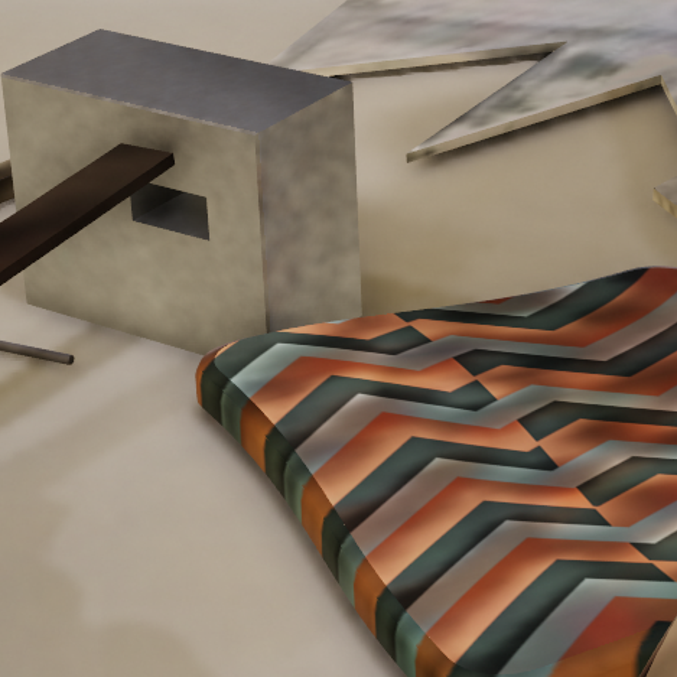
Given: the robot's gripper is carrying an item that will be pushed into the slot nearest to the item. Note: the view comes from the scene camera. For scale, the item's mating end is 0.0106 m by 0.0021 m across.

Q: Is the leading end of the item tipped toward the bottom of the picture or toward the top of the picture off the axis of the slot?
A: Up

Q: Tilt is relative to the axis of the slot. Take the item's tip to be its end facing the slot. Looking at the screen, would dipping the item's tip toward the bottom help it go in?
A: Yes

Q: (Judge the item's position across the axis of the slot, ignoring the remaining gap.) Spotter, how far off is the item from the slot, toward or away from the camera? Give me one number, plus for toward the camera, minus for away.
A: +3.3 mm

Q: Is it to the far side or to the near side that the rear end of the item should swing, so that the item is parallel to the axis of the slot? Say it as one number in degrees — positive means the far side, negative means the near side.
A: -4

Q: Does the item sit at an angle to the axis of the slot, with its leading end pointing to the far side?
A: No
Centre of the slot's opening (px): (168, 209)
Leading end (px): (149, 153)
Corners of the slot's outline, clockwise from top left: (128, 177), (206, 197), (209, 240), (132, 220)
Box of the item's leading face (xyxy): [123, 141, 175, 164]
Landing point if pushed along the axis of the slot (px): (153, 150)
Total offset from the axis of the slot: 10.0 mm
